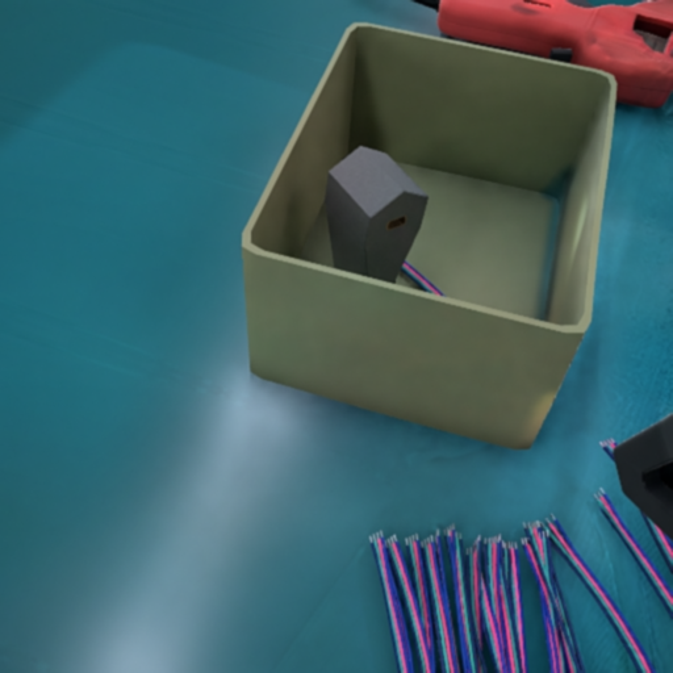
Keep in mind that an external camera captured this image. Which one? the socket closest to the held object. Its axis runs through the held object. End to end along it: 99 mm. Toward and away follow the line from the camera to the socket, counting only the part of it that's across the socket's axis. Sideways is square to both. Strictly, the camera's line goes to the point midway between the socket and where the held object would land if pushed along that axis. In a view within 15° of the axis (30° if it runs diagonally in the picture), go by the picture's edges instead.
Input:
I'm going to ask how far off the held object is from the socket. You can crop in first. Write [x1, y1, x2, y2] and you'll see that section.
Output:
[293, 170, 673, 550]
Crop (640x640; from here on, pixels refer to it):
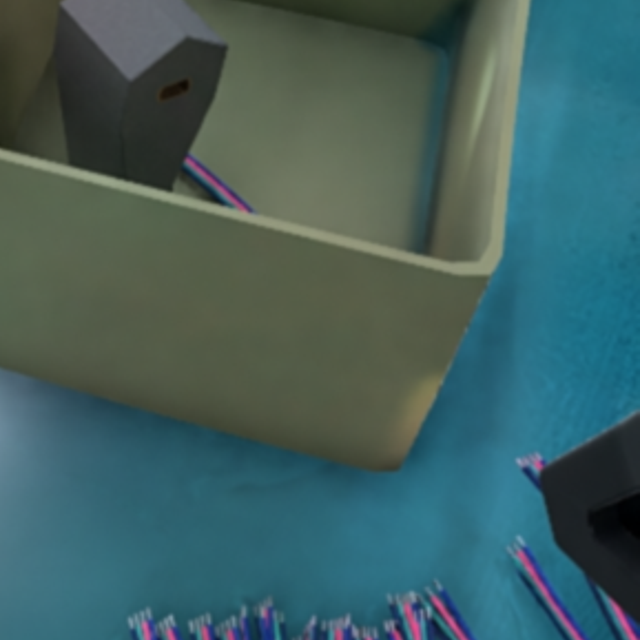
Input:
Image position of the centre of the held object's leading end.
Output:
(526, 456)
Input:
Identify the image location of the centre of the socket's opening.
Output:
(174, 90)
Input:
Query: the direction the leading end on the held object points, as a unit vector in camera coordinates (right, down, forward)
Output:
[-0.37, -0.62, 0.70]
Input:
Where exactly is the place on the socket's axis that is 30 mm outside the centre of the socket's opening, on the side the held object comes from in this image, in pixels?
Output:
(256, 178)
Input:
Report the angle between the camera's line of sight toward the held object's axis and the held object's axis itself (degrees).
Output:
63 deg
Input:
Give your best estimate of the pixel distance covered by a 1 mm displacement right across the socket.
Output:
4.6
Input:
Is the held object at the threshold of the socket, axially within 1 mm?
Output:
no
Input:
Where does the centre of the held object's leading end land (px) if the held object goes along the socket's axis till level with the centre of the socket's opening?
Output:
(176, 80)
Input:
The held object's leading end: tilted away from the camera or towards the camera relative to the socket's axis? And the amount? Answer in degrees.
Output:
away, 16 deg
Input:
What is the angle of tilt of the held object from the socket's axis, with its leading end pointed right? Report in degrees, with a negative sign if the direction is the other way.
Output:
2
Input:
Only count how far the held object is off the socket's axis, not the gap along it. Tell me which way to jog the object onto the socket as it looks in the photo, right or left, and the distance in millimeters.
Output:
Left, 1.7 millimeters
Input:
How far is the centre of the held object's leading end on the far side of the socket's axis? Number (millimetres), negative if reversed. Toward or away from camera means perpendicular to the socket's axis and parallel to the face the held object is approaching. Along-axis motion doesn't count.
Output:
-2.2
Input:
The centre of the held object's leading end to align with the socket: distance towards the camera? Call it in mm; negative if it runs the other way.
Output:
-2.2
